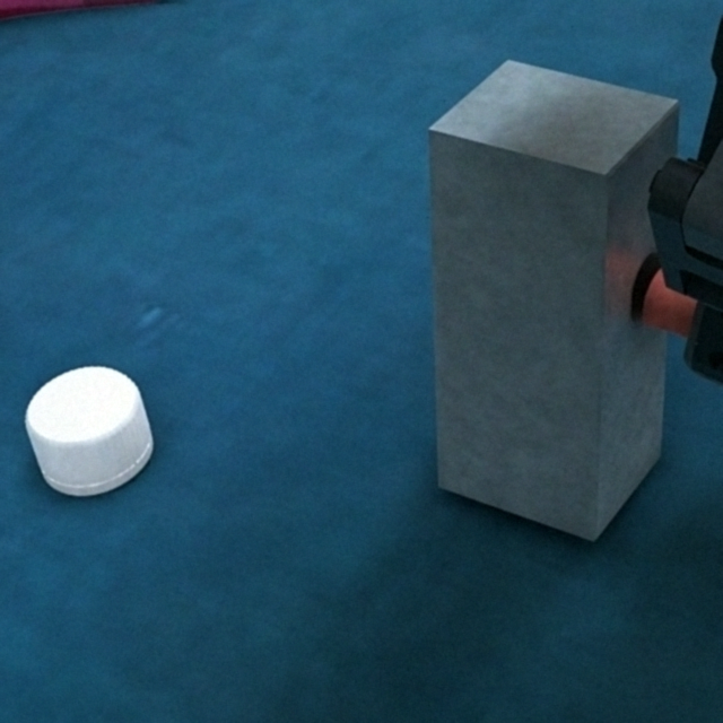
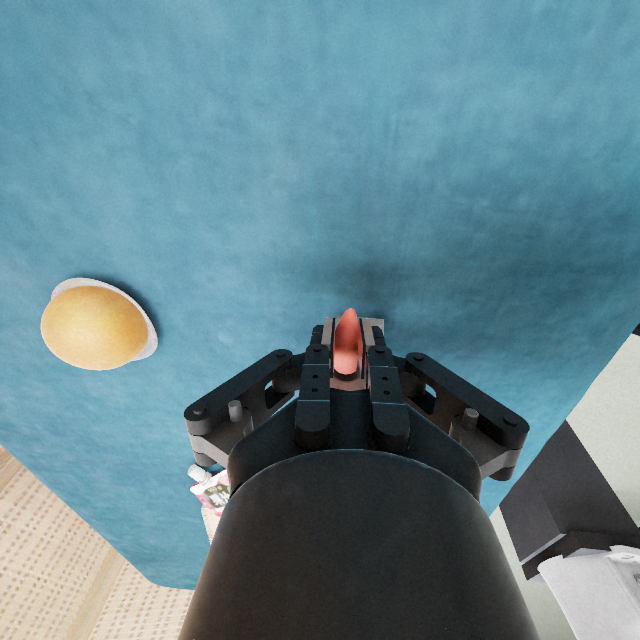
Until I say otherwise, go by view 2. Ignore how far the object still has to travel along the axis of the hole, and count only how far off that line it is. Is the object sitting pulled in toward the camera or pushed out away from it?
Pushed out away from the camera, 2.1 mm.
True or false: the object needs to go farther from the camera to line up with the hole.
False
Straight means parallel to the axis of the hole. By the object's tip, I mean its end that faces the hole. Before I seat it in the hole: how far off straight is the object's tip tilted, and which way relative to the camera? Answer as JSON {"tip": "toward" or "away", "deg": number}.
{"tip": "toward", "deg": 3}
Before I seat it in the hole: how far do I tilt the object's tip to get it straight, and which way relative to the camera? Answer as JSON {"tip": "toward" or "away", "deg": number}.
{"tip": "away", "deg": 3}
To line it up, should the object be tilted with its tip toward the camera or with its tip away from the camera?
Tilt it 3° with its tip away from the camera.
